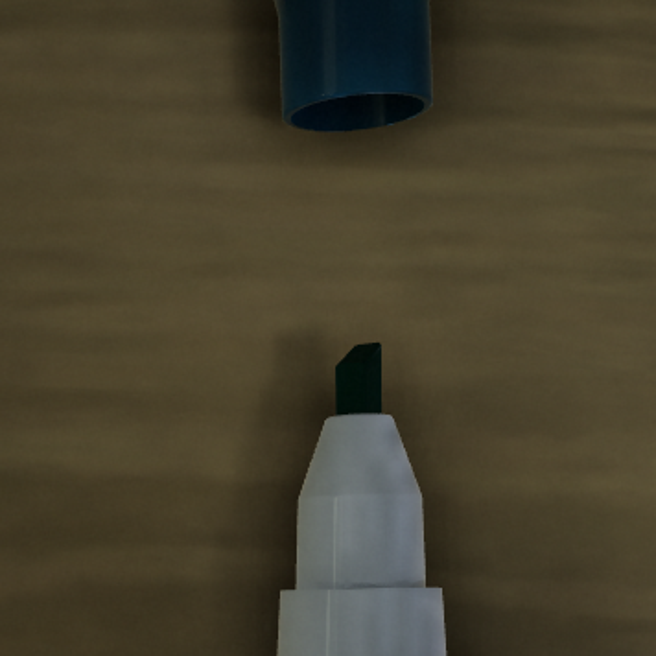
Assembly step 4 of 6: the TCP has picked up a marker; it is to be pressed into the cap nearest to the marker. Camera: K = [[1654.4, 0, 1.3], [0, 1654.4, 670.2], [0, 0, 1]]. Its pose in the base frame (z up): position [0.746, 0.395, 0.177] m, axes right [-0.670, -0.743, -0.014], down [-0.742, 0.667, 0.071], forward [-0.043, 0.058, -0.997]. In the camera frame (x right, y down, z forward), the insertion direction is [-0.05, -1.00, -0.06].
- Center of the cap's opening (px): (356, 112)
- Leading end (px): (362, 341)
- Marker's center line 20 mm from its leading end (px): (363, 543)
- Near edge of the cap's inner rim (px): (356, 94)
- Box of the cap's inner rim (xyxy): [290, 93, 424, 130]
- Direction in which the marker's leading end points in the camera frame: [-0.02, -1.00, -0.04]
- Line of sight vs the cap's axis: 76°
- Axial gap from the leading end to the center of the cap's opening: 22.7 mm
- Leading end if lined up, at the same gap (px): (365, 343)
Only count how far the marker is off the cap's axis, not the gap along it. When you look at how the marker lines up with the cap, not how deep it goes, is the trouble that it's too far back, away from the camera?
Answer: No
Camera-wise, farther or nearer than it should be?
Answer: Nearer
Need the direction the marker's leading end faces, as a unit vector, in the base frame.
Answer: [0.75, -0.66, -0.03]
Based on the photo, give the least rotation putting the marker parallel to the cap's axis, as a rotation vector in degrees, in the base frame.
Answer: [-1, -1, 2]
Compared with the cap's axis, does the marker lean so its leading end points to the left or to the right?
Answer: Right
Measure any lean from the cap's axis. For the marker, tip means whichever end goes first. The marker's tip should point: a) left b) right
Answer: a
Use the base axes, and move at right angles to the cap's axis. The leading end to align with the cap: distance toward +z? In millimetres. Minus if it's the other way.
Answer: -1.5
